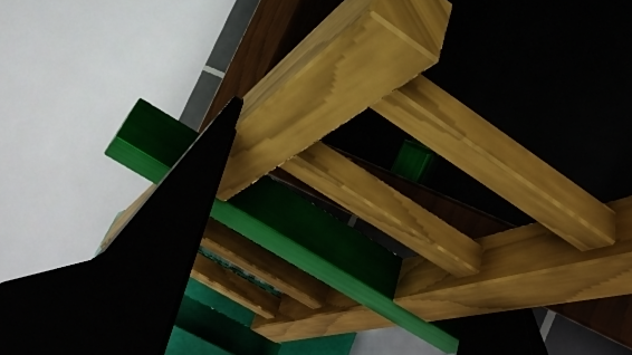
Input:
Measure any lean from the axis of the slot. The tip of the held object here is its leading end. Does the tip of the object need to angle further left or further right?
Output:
Further right

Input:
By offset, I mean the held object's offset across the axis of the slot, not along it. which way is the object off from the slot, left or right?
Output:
left

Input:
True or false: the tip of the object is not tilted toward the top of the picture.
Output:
True

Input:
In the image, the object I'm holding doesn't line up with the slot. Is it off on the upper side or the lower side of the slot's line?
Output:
upper

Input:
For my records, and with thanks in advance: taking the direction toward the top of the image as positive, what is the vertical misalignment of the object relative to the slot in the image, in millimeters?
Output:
+11.3 mm

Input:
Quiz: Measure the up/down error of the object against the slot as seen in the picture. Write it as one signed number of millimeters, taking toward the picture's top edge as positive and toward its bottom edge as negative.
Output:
+11.3 mm
